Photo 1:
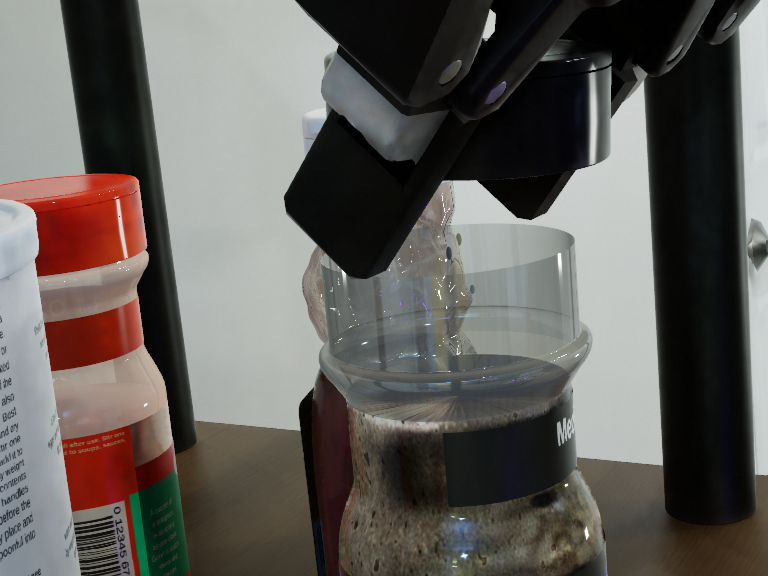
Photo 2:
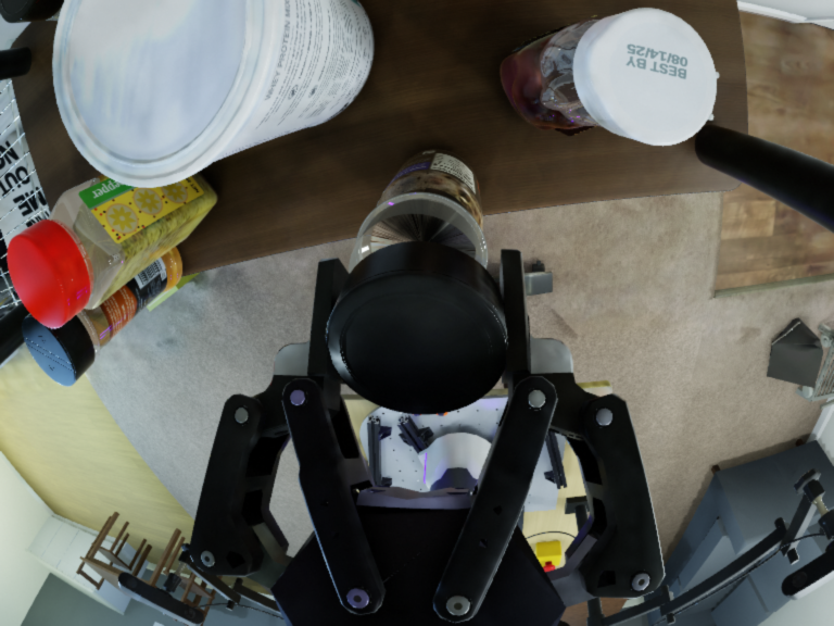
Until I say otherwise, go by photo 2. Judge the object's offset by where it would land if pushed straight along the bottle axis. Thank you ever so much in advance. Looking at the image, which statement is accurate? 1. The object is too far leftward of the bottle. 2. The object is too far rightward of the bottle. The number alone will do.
2
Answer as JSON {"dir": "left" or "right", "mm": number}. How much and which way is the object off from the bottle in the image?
{"dir": "right", "mm": 4}
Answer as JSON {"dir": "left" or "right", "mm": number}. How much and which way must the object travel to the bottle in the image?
{"dir": "left", "mm": 4}
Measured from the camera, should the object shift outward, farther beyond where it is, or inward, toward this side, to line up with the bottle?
Inward
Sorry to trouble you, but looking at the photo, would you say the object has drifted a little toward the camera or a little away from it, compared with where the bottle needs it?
away
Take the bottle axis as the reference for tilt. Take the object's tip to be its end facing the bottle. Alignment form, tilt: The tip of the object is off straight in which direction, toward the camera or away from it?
The tip is off straight by 4° toward the camera.
